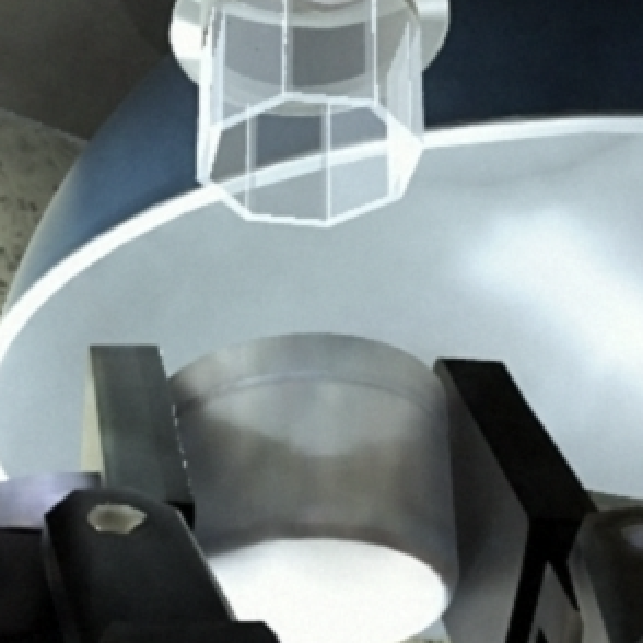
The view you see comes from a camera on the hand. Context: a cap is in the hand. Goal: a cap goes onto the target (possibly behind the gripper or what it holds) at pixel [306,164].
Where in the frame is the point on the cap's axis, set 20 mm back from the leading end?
(304, 587)
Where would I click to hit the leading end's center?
(292, 418)
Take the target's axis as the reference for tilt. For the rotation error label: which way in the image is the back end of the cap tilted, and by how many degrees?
Right, 4°
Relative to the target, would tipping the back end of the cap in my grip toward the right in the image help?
No
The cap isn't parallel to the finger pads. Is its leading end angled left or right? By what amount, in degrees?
0 degrees
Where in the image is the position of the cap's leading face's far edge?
(293, 493)
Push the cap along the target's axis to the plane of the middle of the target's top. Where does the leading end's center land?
(295, 143)
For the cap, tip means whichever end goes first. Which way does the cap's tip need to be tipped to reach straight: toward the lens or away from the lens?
Toward the lens, by 5°.
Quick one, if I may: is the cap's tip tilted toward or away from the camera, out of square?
Away
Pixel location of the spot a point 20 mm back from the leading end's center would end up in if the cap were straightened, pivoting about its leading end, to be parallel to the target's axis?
(290, 595)
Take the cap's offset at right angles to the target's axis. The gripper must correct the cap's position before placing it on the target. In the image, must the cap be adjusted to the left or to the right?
To the right
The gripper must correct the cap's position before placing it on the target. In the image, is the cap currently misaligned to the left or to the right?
To the left
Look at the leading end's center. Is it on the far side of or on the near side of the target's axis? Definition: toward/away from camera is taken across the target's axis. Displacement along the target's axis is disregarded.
near side
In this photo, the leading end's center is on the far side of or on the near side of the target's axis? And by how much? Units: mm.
near side, 4 mm
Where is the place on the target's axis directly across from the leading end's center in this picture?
(305, 435)
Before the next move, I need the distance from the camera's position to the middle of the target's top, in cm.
19.4 cm
